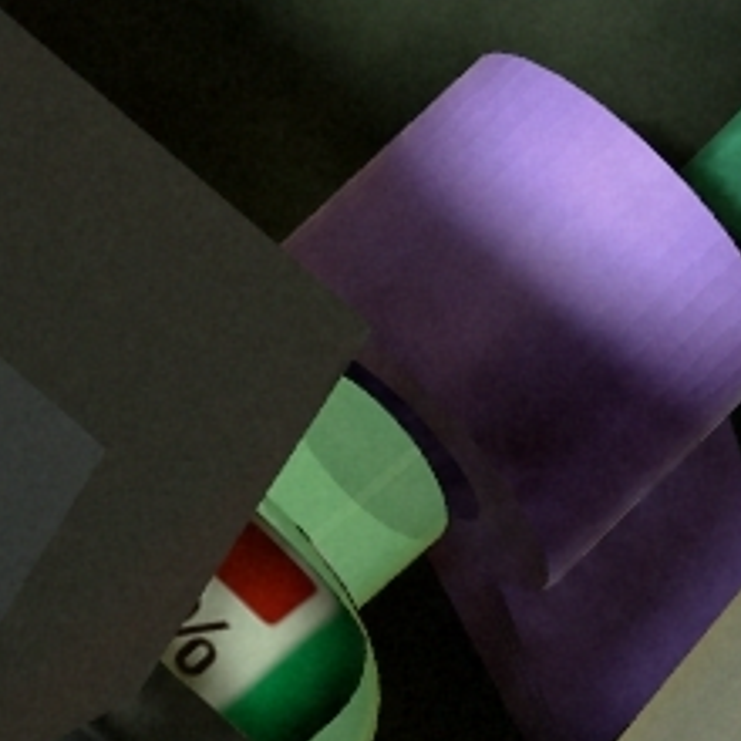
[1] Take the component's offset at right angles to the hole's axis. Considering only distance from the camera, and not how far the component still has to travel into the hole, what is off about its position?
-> It is too far from the camera
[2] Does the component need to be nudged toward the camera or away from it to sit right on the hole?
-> Toward it
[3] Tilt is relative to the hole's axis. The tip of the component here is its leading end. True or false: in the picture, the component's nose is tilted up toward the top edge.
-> False
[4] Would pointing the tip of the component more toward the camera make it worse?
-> No
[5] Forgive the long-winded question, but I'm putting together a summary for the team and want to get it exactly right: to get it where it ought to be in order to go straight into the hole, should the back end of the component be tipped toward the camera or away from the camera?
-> Away
